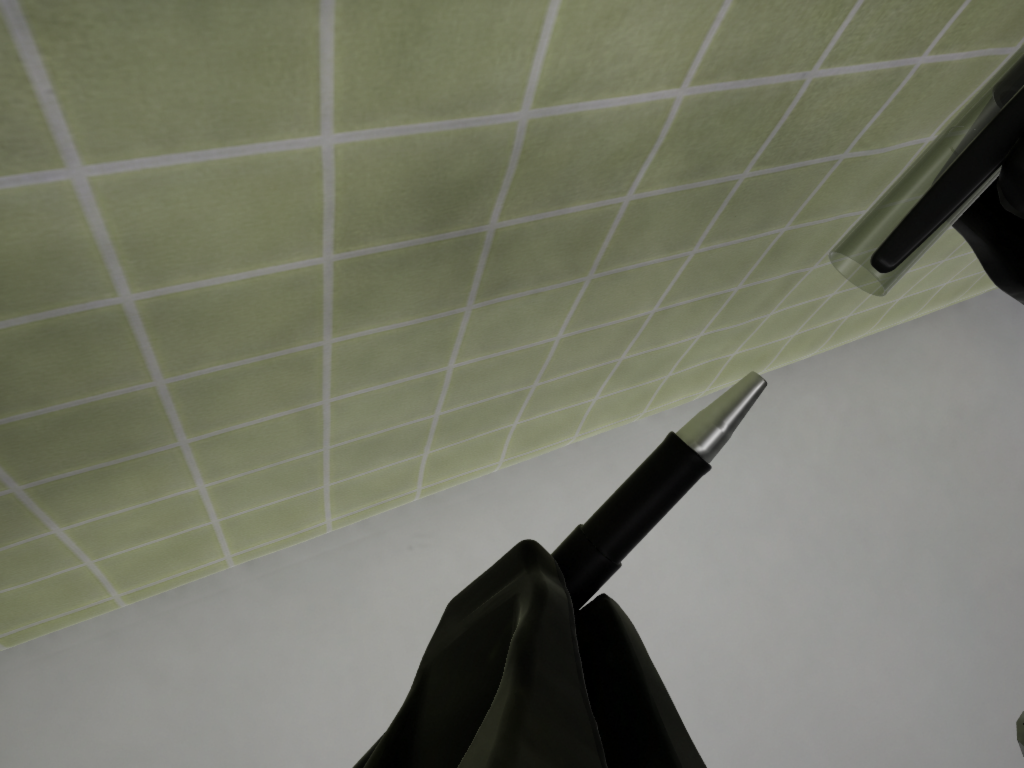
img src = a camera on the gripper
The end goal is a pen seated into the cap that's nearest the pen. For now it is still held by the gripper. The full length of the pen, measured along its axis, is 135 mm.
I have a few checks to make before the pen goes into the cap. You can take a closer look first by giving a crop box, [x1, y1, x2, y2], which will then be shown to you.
[580, 160, 960, 540]
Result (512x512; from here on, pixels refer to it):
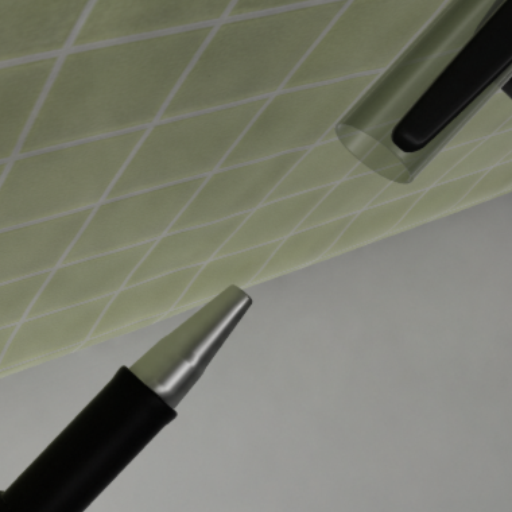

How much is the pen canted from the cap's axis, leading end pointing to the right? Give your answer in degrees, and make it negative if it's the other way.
0

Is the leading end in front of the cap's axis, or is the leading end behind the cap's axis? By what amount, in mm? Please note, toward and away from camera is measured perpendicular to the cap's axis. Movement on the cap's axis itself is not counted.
behind, 7.5 mm
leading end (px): [243, 292]
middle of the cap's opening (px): [372, 153]
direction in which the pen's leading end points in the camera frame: [0.67, -0.74, -0.11]

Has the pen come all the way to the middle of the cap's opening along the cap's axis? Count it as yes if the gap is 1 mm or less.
no
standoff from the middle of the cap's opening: 18.8 mm
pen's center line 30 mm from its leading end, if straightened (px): [67, 479]
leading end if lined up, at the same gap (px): [248, 286]
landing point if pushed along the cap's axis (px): [358, 169]
